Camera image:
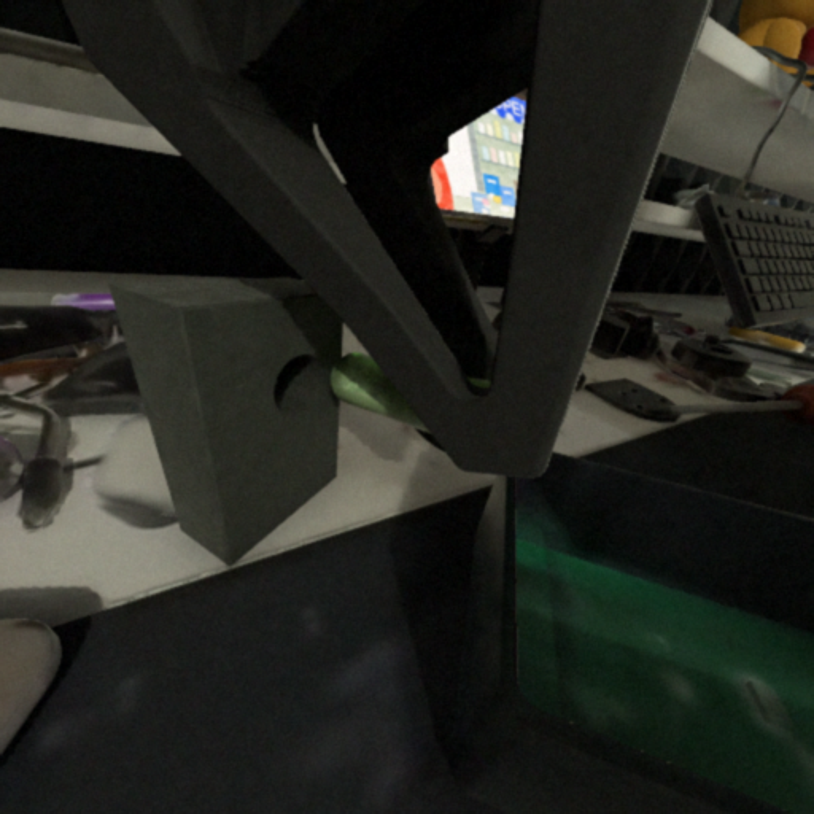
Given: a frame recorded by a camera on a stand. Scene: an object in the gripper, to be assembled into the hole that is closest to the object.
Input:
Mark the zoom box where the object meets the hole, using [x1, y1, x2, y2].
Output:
[260, 270, 450, 460]
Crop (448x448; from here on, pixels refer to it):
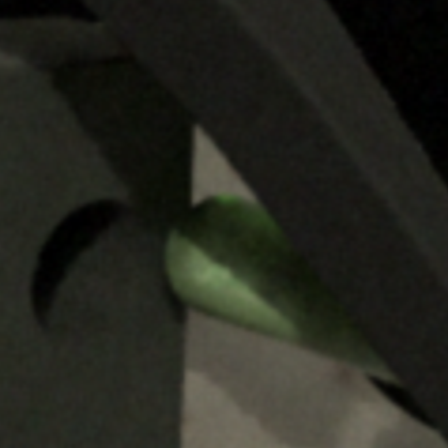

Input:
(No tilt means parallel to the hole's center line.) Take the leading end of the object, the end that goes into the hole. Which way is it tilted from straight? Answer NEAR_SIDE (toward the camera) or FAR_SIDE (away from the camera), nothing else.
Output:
FAR_SIDE

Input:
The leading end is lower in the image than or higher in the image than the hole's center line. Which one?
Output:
higher

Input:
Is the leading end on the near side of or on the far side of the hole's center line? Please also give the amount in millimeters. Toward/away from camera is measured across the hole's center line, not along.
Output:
9.4 mm to the far side

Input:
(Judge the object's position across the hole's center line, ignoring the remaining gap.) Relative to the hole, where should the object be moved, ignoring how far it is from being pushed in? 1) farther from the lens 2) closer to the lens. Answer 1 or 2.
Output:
2
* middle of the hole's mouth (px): [96, 271]
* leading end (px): [203, 248]
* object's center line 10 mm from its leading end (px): [263, 266]
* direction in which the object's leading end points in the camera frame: [-0.75, -0.25, 0.61]
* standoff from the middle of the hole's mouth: 5.1 mm
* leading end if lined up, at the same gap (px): [134, 287]
